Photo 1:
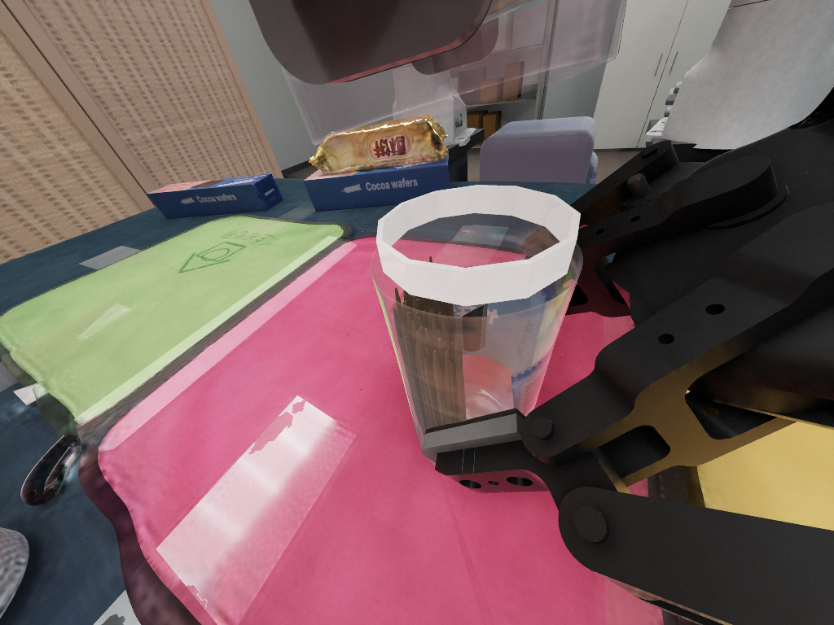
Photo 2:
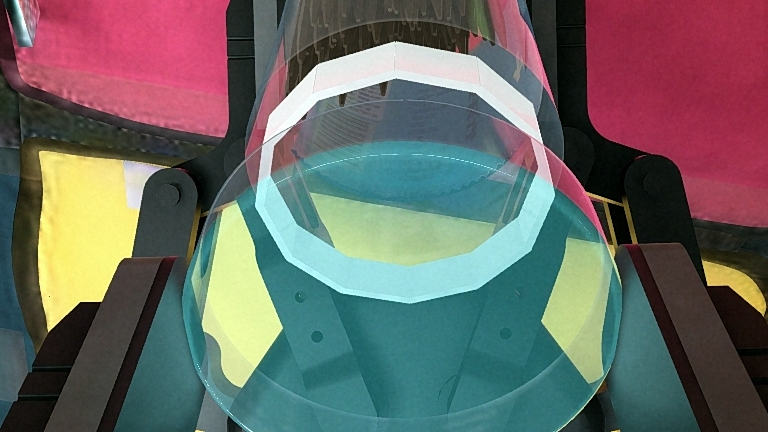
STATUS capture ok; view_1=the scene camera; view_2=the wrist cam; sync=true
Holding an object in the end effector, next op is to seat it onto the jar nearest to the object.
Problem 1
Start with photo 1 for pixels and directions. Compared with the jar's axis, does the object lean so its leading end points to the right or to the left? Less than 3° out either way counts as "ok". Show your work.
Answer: Leading end at (447, 103)
10 mm back along its center line: (437, 33)
If it were straight, that would be at (444, 31)
The difference has a component of 7.0 px to the left
At about 5.89 px/mm, that's 7.0 / 5.89 = 1.2 mm
Its back end leans asin(1.2 / 10) = 7° that way, so its leading end points to the right
So: right
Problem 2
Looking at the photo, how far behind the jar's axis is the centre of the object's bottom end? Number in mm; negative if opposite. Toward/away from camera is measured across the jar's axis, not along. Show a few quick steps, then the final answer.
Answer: Photo 1: leading end at (447, 103), jar at (471, 216)
Photo 2: leading end at (401, 280), jar at (403, 201)
Let g be the gap along the axis, d the offset away from photo 1's camera, and s the offset to the right in photo 1
s ≈ -4.7 mm
In photo 1 it looks 21.1 mm out along the axis: 0.92 g + 0.38 d + 0.01 s = 21.1
In photo 2 it looks -0.3 mm across the axis (right is positive): 0.99 d + 0.13 s = -0.3
Solving: g = 22.9 mm, d = 0.3 mm
So: 0.3
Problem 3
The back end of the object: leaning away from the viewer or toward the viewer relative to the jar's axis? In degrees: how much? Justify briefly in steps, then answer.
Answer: If it were straight, the object would be seen about 86° from end-on
It's seen about 88° from end-on
Its back end leans 88 - 86 = 2° away from the viewer, so its leading end points toward the viewer
So: away, 2°
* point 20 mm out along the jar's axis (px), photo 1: (472, 118)
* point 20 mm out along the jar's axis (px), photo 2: (402, 290)
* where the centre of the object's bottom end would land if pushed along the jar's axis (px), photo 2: (401, 178)
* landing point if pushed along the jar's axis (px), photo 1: (452, 217)
